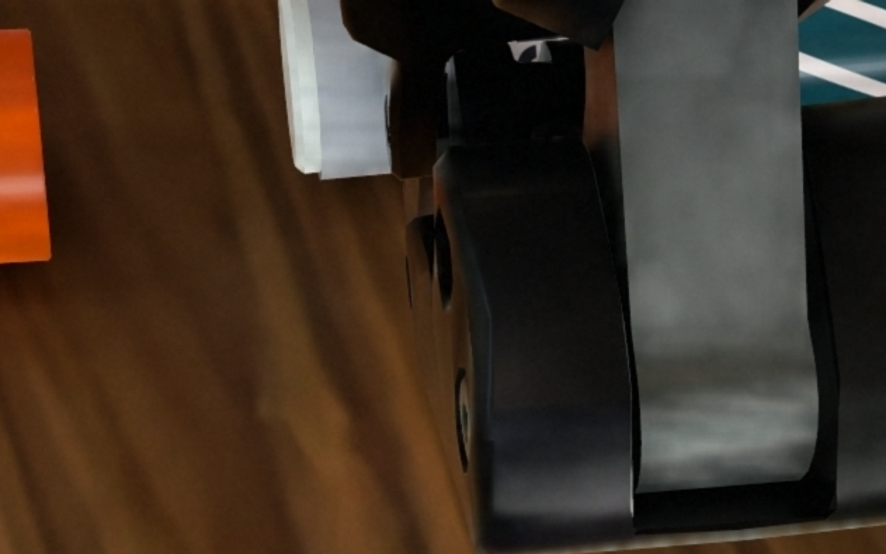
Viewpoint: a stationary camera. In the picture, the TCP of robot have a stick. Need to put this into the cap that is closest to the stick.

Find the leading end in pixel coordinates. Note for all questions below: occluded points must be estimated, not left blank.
[285, 82]
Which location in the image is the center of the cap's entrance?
[40, 145]
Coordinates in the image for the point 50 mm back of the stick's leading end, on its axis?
[684, 43]
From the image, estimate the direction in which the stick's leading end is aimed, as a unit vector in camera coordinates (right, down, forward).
[-0.99, 0.10, -0.03]
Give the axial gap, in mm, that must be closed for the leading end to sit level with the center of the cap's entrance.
30.5 mm
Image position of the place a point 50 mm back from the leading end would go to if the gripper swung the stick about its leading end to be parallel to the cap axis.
[665, 64]
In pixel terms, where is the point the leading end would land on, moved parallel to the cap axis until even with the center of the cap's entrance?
[35, 94]
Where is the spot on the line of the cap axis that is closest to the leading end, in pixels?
[289, 132]
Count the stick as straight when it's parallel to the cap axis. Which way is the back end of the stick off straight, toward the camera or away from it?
Toward the camera, by 7.9°.
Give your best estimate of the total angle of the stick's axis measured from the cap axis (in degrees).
8.3°
